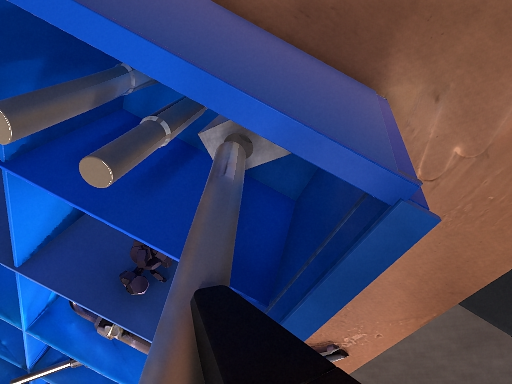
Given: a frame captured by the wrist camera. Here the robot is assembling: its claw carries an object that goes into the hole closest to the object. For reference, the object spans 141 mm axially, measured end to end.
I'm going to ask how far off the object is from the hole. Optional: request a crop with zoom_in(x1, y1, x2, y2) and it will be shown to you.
zoom_in(170, 100, 290, 220)
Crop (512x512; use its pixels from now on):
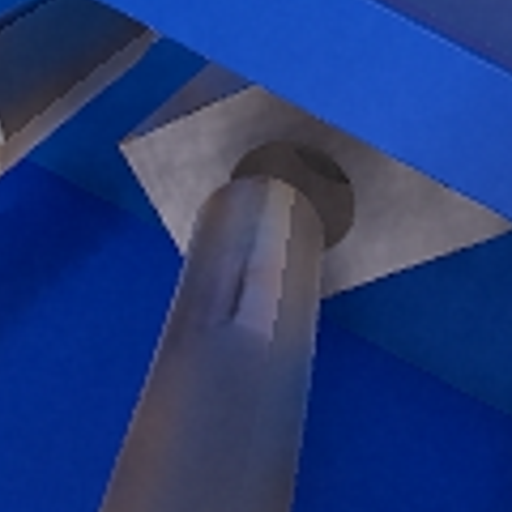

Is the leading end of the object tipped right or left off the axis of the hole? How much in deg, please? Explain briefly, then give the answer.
Leading end at [260, 228]
50 mm back along its center line: [218, 411]
If it were straight, that would be at [121, 407]
The difference has a component of 93.3 px right
At about 8.24 px/mm, that's 93.3 / 8.24 = 11.3 mm
Its back end leans asin(11.3 / 50) = 13° that way, so its leading end points left
Answer: Left, 13 degrees

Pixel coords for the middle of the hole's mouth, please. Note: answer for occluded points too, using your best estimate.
[291, 199]

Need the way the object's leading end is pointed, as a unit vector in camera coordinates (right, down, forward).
[0.02, -0.53, 0.85]

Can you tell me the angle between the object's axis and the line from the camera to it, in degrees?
25 degrees

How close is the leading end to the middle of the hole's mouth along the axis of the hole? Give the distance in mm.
11.5 mm

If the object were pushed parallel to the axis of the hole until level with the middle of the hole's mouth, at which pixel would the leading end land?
[283, 197]
